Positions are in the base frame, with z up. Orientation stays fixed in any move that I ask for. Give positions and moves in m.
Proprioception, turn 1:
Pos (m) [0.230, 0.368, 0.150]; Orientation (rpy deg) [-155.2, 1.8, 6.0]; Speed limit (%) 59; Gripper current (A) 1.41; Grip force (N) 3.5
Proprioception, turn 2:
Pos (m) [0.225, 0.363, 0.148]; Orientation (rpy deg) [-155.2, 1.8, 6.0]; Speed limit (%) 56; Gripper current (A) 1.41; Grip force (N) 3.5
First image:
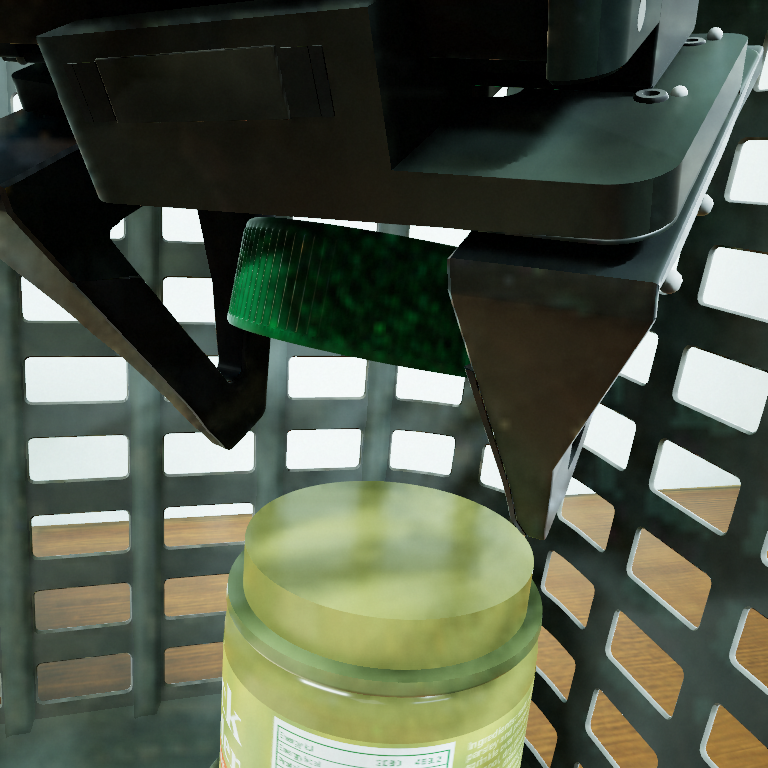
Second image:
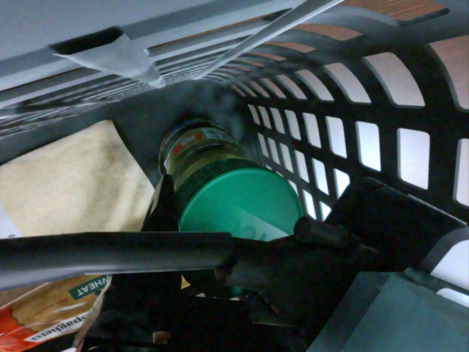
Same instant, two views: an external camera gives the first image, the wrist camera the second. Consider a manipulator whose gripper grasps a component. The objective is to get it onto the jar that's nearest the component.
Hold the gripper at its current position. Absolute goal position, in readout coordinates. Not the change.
[0.225, 0.363, 0.148]
